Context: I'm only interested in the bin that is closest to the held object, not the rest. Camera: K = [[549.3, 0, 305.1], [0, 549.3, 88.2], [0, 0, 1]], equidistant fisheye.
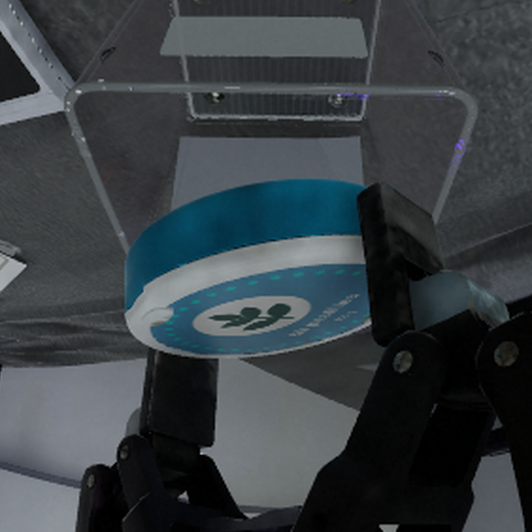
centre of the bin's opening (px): [270, 213]
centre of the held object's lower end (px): [266, 249]
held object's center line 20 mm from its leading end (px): [279, 316]
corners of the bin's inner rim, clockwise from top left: [63, 91], [476, 96], [406, 284], [142, 280]
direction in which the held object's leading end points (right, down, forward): [-0.21, -0.73, 0.65]
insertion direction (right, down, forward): [-0.01, -0.69, 0.72]
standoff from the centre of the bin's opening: 12 mm
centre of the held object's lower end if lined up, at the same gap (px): [269, 250]
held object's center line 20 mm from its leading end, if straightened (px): [264, 315]
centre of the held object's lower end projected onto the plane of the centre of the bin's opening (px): [267, 212]
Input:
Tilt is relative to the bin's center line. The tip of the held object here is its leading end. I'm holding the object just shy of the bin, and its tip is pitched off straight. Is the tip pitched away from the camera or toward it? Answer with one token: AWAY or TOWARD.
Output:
TOWARD
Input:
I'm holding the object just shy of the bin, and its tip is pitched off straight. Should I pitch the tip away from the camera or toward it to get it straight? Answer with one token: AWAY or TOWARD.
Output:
AWAY
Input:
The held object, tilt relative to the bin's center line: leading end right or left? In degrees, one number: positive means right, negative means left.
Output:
-12
